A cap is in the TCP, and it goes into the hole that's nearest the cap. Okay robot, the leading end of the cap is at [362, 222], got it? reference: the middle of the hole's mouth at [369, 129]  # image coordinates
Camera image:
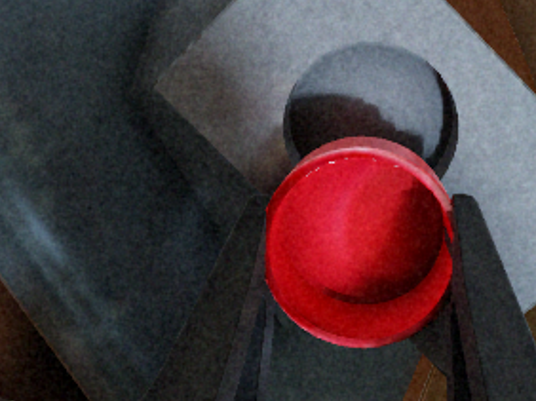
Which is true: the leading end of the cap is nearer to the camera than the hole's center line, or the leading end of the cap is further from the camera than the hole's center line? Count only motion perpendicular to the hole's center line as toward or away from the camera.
Further

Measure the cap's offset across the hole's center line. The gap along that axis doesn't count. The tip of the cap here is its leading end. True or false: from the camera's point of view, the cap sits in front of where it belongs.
False

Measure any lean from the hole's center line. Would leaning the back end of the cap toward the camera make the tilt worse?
Yes
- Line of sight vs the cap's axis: 15.3°
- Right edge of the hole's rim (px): [458, 133]
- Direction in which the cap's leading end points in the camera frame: [0.09, -0.08, 0.99]
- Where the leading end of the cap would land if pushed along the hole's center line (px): [363, 210]
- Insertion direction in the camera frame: [0.09, -0.18, 0.98]
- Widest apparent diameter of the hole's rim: 176 px
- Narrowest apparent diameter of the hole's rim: 170 px

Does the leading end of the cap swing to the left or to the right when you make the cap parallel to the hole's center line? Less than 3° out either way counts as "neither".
neither
